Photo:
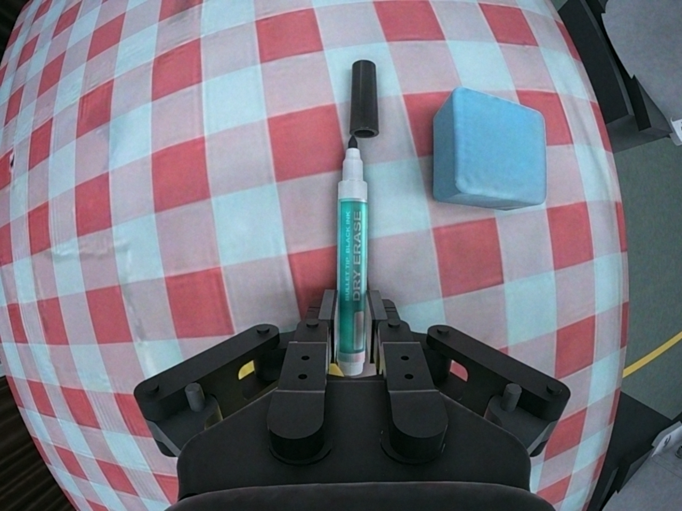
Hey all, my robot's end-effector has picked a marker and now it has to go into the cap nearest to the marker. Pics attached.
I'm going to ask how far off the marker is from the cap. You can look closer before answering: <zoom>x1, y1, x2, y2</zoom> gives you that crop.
<zoom>300, 110, 400, 210</zoom>
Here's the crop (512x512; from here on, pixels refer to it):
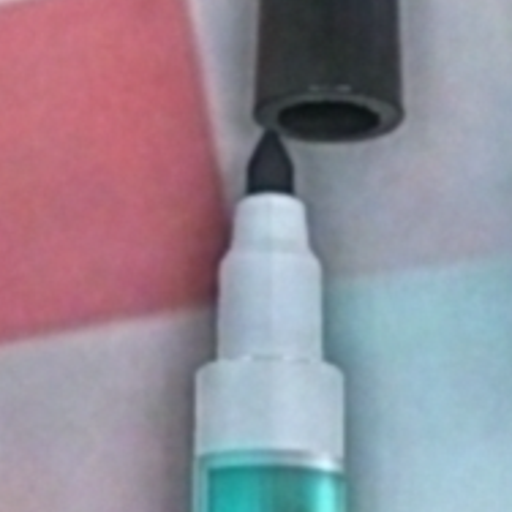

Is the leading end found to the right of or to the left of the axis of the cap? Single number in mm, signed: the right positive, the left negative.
-6

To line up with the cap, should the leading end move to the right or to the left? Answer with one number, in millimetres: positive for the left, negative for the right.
-6

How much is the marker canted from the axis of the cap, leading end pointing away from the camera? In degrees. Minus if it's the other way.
1
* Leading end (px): (270, 130)
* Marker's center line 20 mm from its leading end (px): (270, 311)
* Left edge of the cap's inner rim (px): (276, 118)
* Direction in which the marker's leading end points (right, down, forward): [0.01, -1.00, -0.03]
